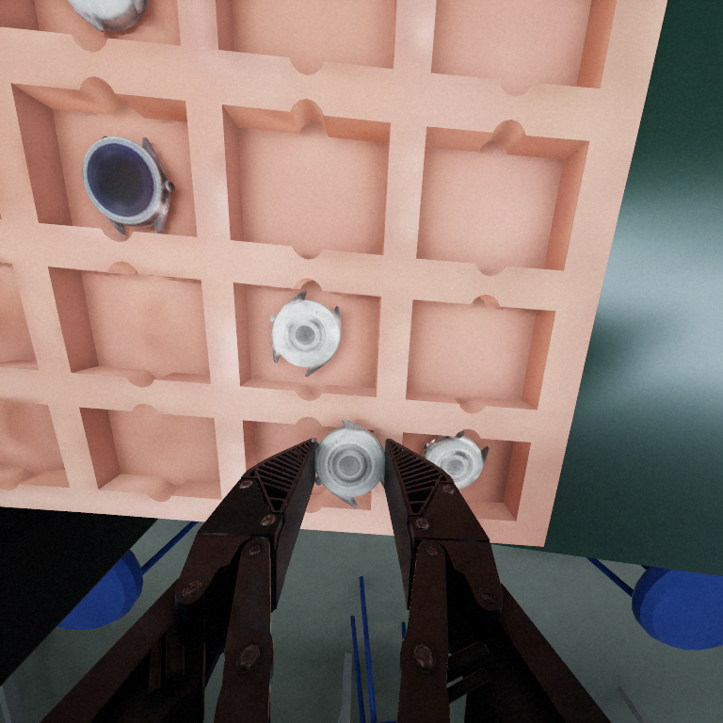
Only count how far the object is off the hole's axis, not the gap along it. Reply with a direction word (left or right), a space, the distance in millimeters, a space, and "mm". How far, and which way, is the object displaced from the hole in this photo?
right 24 mm
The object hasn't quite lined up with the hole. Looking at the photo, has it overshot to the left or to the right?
It has overshot to the right.
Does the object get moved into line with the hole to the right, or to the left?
left
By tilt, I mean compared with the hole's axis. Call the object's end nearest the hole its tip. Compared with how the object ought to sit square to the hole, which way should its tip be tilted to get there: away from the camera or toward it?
Toward it
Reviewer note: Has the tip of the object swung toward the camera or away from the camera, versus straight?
The tip has swung 10.2° away from the camera.
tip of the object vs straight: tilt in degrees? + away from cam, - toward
+10.2°
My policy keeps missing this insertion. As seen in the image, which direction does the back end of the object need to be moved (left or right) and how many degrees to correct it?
Right, 1.9 degrees
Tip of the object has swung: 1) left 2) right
2
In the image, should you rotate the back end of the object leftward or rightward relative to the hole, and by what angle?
Rightward, 1.9°
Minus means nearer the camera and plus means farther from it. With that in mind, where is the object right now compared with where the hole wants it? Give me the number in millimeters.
-18 mm
